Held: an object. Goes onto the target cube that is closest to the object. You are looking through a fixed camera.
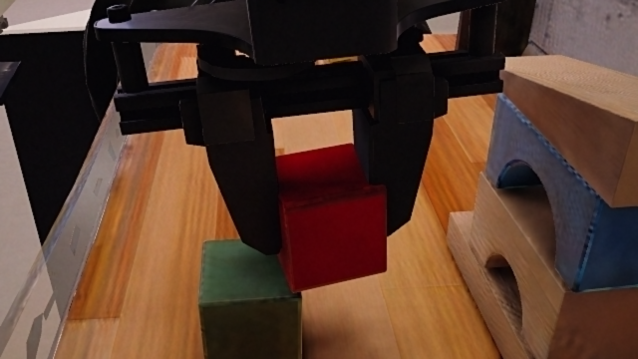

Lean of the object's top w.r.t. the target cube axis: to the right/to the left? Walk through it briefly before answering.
Bottom at (325, 255)
20 mm back along its center line: (322, 198)
If it were straight, that would be at (327, 199)
The difference has a component of 4.6 px to the left
At about 3.48 px/mm, that's 4.6 / 3.48 = 1.3 mm
Its top leans asin(1.3 / 20) = 4° that way, so its bottom points to the right
So: Left
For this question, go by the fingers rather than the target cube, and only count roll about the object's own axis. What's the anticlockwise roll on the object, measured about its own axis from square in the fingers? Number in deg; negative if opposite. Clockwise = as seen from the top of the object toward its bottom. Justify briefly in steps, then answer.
Across its bottom, its midline runs from (280, 264) to (369, 245)
Square in the fingers, that would run from (279, 260) to (371, 249)
So it's rolled about 8° anticlockwise
So: 8
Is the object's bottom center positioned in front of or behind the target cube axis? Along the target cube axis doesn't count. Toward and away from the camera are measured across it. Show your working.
Bottom at (325, 255), target cube at (249, 266)
Gap along the axis ≈ 2.6 mm
Pushed straight on, it lands at (325, 261)
Its miss has a component of 3.0 px away from the viewer
Scale that way ≈ 2.08 px/mm
Offset = 3.0 / 2.08 = 1.4 mm
So: Behind
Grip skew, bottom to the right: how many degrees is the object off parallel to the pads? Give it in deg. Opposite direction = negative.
-1
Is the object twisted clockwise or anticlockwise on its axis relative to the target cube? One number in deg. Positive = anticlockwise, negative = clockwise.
10
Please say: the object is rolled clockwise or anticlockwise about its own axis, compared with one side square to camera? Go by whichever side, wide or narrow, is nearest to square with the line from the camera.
Anticlockwise
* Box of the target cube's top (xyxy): [196, 233, 303, 304]
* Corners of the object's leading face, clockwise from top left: (269, 237), (354, 220), (387, 274), (292, 296)
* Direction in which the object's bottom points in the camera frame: [0.05, 0.87, 0.50]
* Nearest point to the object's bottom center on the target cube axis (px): (249, 259)
